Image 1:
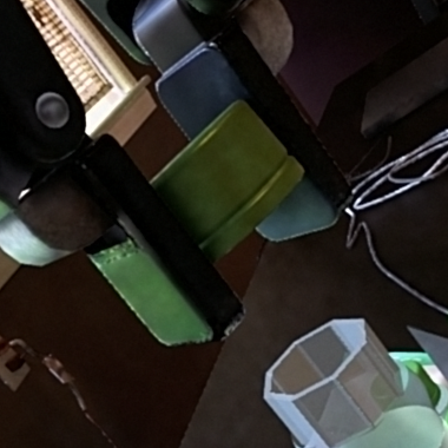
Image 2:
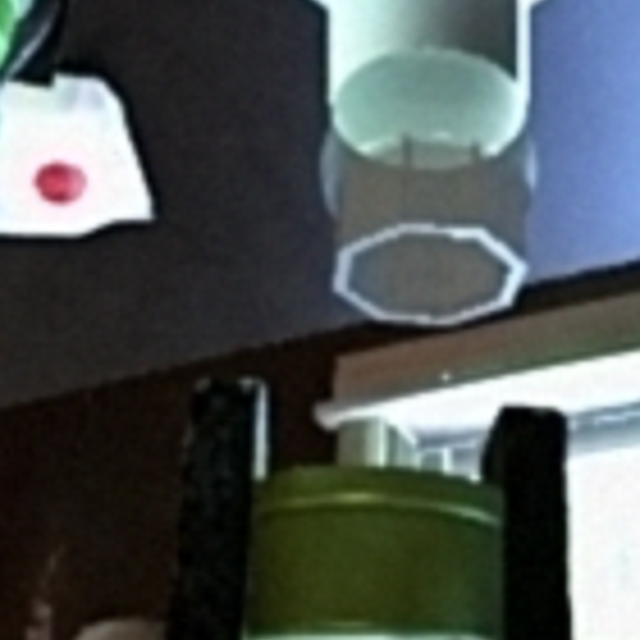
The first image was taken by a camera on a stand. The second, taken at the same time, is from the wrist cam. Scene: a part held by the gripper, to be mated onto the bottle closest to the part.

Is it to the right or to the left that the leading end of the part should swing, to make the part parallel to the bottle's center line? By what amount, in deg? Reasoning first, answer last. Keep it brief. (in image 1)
Leading end at (241,225)
10 mm back along its center line: (202,182)
If it were straight, that would be at (206,180)
The difference has a component of 4.3 px to the left
At about 6.06 px/mm, that's 4.3 / 6.06 = 0.7 mm
Its back end leans asin(0.7 / 10) = 4° that way, so its leading end points to the right
=> Left, 4 deg
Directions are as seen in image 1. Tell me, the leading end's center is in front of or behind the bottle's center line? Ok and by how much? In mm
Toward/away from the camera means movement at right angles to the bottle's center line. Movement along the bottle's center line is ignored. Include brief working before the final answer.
Image 1: leading end at (241,225), bottle at (313,358)
Image 2: leading end at (376,498), bottle at (428,277)
Let g be the gap along the axis, d the offset away from image 1's camera, and s the offset to the right in image 1
s ≈ 4.1 mm
In image 1 it looks 25.6 mm out along the axis: 0.91 g + 0.42 d - 0.01 s = 25.6
In image 2 it looks -5.3 mm across the axis (right is positive): -0.61 d - 0.79 s = -5.3
Solving: g = 26.6 mm, d = 3.4 mm
=> Behind, 3.4 mm
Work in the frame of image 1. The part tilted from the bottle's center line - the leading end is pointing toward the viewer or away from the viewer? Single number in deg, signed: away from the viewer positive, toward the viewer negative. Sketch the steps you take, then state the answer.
Leading end at (241,225)
10 mm back along its center line: (202,182)
If it were straight, that would be at (206,180)
The difference has a component of 1.4 px away from the viewer
At about 1.09 px/mm, that's 1.4 / 1.09 = 1.3 mm
Its back end leans asin(1.3 / 10) = 7° that way, so its leading end points toward the viewer
=> -7
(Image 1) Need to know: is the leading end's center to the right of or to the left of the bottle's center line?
Right
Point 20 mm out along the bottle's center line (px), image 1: (248,275)
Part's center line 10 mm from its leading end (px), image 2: (373,593)
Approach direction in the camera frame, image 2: [0.02, -0.91, 0.42]
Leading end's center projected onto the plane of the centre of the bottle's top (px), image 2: (381,278)
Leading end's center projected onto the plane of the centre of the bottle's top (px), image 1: (327,338)
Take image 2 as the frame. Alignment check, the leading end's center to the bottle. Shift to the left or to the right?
Right
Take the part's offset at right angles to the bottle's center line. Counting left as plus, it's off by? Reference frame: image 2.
5.3 mm
